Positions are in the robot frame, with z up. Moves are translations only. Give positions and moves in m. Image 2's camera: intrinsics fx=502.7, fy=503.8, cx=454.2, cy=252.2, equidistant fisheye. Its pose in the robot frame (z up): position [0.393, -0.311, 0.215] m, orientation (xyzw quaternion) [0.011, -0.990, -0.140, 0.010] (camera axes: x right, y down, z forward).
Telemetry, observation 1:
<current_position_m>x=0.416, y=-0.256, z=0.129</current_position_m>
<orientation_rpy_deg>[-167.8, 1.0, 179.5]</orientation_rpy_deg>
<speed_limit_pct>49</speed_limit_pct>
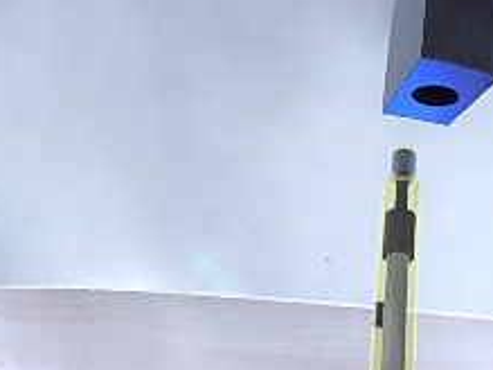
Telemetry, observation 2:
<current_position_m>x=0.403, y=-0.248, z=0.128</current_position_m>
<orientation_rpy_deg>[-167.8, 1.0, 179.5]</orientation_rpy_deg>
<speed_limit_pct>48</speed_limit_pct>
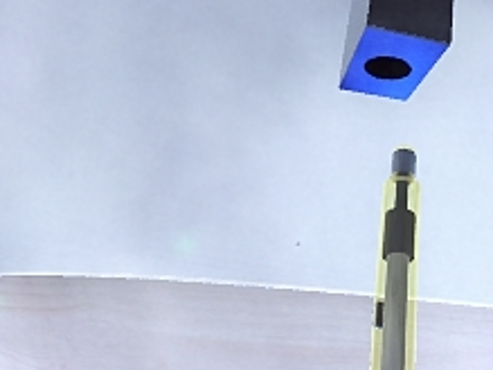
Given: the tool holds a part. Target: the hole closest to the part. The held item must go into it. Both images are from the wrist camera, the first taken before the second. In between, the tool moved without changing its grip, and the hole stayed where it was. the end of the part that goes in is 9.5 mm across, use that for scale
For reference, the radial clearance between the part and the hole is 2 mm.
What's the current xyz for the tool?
x=0.403, y=-0.248, z=0.128

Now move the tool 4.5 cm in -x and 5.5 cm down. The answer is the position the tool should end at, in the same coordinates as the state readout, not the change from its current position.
x=0.358, y=-0.248, z=0.073

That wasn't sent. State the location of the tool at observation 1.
x=0.416, y=-0.256, z=0.129
